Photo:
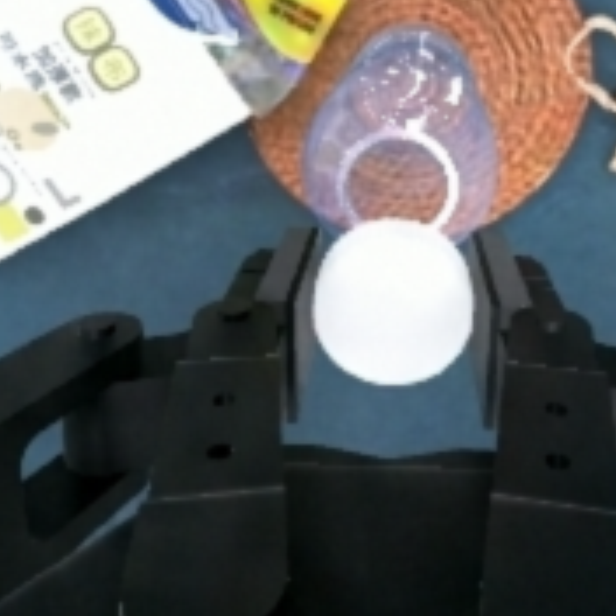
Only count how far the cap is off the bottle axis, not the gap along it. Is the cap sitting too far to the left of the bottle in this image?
No

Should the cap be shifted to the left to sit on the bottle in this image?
Yes

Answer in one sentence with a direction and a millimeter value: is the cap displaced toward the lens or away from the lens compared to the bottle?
It is displaced 9.8 mm away from the lens.

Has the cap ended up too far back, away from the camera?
Yes
